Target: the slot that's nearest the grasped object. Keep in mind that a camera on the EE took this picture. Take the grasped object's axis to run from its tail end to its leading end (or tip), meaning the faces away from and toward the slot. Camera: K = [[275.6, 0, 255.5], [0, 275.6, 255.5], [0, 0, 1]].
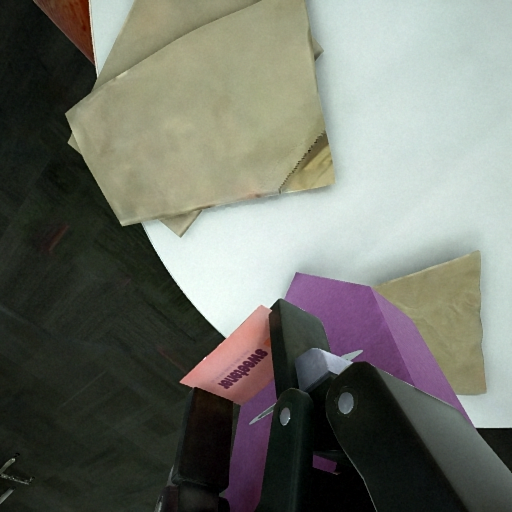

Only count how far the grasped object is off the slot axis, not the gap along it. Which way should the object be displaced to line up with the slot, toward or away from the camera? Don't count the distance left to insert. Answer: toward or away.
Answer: away
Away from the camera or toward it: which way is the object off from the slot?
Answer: toward
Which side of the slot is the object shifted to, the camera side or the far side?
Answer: The camera side, 4 mm.
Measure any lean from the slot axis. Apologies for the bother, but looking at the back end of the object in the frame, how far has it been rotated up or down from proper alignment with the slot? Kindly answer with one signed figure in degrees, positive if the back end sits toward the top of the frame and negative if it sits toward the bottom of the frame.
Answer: -8°
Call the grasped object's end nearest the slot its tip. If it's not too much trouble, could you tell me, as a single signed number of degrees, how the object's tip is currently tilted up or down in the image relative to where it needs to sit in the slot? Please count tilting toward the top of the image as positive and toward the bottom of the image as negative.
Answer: +8°
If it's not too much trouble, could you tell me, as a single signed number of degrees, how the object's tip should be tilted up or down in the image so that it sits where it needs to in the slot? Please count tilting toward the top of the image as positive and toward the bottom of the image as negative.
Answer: -8°
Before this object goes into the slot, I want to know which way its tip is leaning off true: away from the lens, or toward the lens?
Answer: Away from the lens
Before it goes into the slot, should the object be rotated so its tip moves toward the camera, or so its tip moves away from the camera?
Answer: It should be rotated so its tip moves toward the camera.
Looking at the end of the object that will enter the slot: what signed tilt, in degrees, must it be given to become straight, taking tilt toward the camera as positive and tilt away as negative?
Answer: 5°
